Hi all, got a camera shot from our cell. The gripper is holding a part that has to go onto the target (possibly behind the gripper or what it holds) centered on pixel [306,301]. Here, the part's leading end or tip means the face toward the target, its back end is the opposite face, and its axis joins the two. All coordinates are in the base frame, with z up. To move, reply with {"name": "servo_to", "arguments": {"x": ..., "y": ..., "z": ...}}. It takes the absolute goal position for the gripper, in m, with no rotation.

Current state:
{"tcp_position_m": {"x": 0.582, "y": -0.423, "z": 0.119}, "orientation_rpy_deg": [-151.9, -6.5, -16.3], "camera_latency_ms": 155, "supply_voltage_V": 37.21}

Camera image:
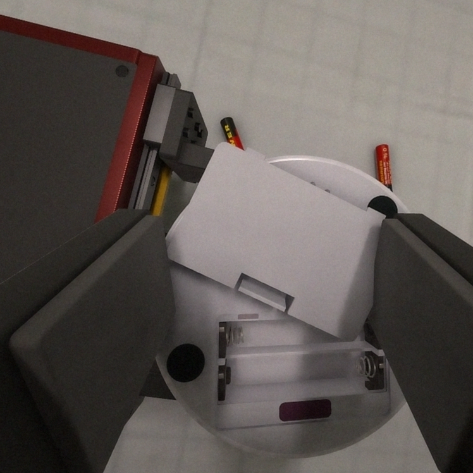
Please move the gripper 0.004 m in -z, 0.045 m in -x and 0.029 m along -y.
{"name": "servo_to", "arguments": {"x": 0.537, "y": -0.452, "z": 0.115}}
